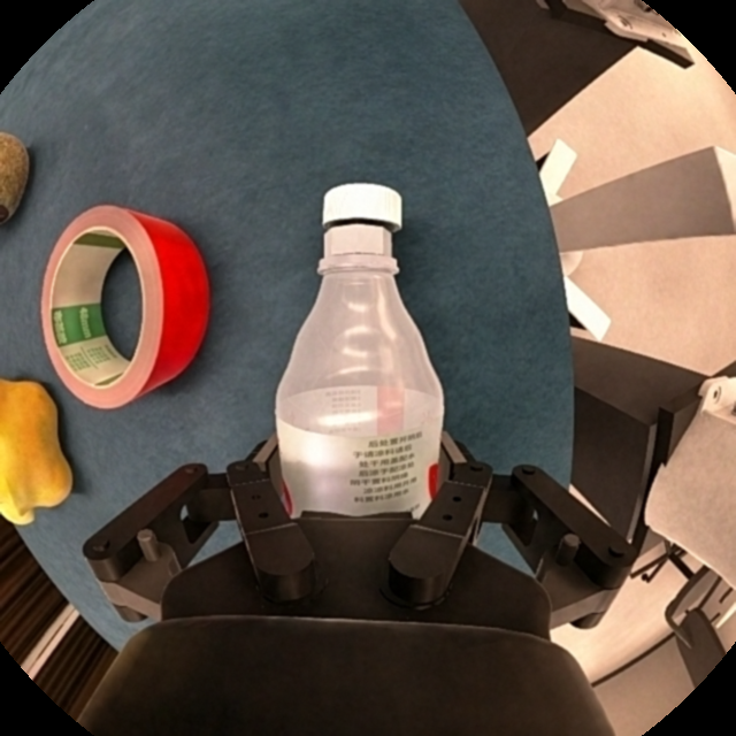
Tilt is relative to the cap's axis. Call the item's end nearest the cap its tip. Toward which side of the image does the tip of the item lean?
Left

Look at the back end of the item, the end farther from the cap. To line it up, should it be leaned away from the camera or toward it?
Away

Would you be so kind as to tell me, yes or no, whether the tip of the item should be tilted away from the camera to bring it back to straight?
No

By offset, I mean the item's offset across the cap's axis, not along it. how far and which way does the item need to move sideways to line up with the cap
1.6 mm right

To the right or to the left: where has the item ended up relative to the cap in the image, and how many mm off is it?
To the left, 1.6 mm

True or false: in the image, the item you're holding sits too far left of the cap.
True
